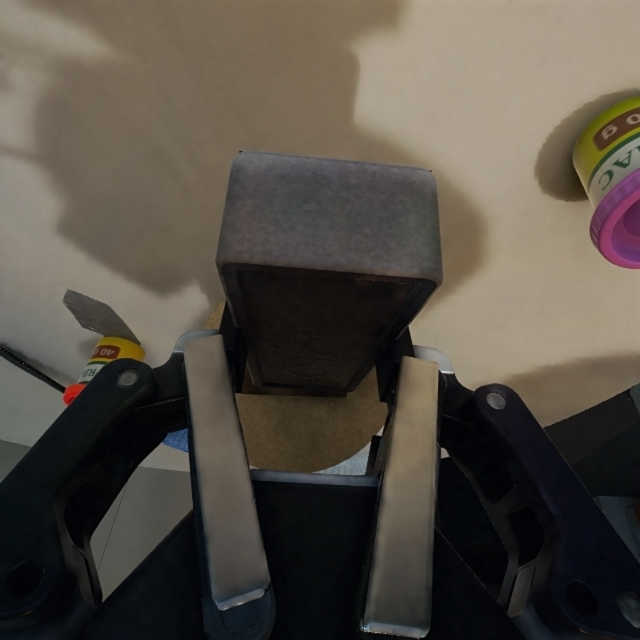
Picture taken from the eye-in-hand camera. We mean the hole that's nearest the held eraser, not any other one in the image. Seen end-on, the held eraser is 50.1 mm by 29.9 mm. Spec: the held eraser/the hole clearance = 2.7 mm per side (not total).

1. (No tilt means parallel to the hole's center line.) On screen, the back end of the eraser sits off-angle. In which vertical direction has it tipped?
Up
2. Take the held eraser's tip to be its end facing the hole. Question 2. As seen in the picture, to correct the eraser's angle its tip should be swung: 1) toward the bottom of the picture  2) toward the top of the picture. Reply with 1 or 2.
2
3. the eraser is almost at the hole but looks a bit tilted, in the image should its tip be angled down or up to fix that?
its tip should be angled up.
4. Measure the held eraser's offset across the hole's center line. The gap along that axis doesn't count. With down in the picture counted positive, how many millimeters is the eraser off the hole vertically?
1.2 mm
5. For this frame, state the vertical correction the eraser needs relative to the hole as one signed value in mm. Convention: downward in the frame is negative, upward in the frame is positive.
+1.2 mm
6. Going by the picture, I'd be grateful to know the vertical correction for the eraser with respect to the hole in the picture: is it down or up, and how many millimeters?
Up, 1.2 mm
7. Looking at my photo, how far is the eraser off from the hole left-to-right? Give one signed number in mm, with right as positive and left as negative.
+6.6 mm
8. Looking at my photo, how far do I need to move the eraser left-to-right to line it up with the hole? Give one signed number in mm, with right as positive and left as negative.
-6.6 mm
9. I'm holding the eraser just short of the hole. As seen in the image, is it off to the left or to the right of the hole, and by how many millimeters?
To the right, 6.6 mm
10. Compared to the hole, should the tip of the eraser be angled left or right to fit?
Right.
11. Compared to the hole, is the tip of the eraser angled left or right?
Left.
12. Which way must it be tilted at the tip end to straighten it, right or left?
right
